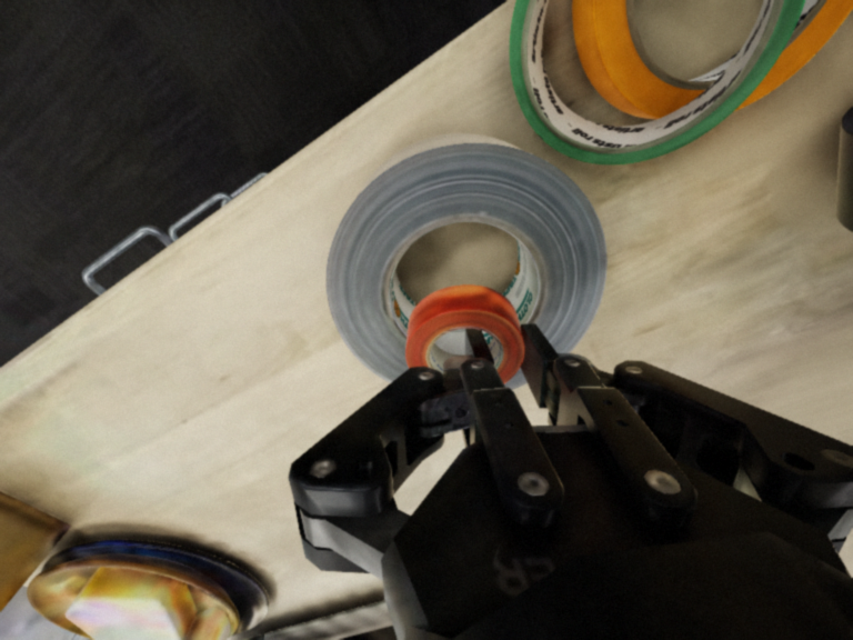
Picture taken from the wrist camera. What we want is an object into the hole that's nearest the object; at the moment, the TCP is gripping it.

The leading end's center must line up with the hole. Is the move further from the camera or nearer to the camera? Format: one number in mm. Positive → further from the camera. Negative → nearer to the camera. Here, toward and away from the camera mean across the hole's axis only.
-12
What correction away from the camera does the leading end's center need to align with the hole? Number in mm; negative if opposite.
-12
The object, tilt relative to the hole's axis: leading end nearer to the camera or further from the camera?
nearer
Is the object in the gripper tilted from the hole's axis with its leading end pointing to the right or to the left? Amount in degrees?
2° right
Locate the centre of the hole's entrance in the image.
(463,296)
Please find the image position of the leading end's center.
(462,330)
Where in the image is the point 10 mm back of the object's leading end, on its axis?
(464,343)
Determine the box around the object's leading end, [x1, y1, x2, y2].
[408, 284, 518, 369]
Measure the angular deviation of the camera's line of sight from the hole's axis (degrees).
29
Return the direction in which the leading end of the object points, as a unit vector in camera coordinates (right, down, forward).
[0.00, -0.61, 0.79]
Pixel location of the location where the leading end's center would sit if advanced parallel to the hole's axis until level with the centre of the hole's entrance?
(460,317)
